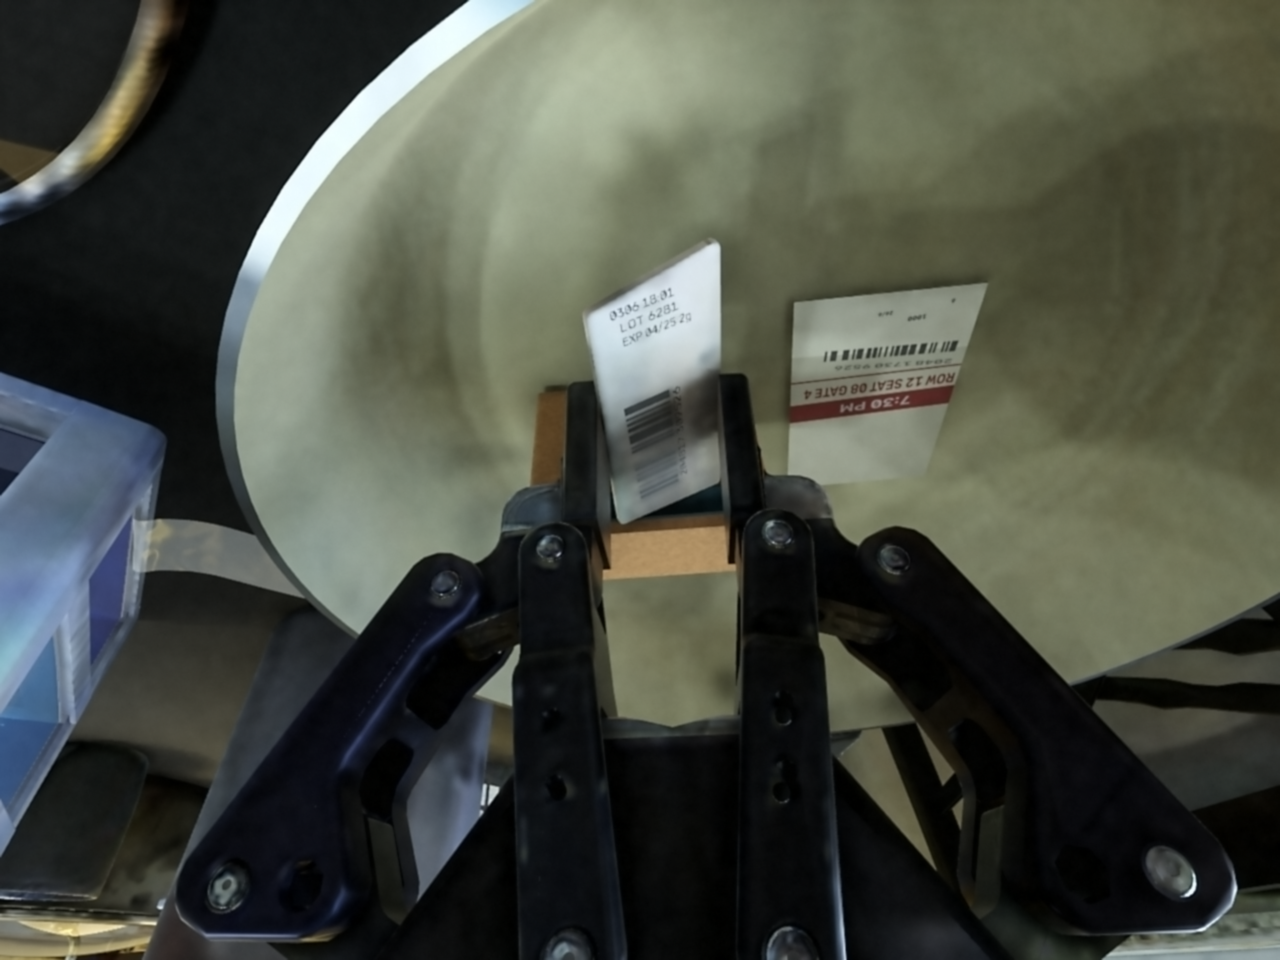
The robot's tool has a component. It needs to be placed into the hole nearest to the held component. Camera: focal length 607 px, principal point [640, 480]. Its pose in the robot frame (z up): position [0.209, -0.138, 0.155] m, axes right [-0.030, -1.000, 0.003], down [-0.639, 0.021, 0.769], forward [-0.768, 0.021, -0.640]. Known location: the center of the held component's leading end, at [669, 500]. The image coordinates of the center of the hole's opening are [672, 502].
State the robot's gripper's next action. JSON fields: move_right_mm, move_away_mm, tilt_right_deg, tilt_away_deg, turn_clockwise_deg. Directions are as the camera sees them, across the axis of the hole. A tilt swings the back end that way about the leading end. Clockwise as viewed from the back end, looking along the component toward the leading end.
{"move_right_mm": 0.7, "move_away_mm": 0.1, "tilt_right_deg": 1, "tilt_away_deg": 0, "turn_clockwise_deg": 24}

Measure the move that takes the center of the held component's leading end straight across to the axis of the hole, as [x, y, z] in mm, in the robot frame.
[0.0, -0.7, -0.1]

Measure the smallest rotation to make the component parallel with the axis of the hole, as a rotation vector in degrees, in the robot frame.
[0, 0, -1]

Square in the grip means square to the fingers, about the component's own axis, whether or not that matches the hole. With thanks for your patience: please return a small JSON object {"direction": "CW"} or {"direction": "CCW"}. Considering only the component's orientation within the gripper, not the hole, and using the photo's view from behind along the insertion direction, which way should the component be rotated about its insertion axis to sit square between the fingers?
{"direction": "CW"}

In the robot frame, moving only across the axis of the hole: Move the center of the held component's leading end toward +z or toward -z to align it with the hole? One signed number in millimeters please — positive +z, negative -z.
-0.1
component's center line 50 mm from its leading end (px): [662, 354]
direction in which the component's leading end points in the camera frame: [0.07, 0.63, 0.77]
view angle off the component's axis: 37°
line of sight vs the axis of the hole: 38°

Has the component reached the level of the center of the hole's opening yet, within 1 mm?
yes
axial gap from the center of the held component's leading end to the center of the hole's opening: 0.8 mm
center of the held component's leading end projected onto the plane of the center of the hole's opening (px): [670, 502]
